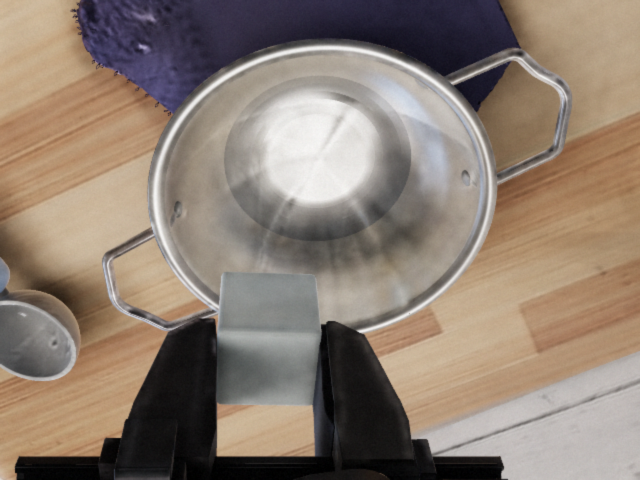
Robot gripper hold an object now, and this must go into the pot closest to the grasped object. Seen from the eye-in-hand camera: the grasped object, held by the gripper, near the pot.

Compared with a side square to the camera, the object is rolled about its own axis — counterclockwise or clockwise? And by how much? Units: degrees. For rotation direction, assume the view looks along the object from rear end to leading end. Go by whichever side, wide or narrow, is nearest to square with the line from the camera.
3° clockwise
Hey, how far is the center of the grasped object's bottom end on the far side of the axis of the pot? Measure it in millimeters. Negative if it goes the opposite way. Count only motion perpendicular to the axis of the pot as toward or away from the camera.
+14
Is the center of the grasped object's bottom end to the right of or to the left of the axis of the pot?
left
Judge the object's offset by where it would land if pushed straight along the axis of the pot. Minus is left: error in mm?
-18 mm
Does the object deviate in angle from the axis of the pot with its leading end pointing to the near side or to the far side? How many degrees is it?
1° to the far side
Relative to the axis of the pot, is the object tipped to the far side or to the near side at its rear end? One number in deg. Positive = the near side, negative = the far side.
+1
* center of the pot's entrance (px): (325, 209)
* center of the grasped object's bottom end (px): (267, 307)
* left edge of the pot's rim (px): (163, 222)
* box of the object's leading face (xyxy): [220, 269, 316, 343]
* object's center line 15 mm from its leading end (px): (267, 345)
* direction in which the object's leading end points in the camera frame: [-0.06, -0.55, 0.83]
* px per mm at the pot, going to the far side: 3.0
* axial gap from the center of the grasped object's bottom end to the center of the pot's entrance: 24 mm
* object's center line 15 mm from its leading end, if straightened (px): (267, 345)
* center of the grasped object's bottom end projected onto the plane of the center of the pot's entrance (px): (265, 254)
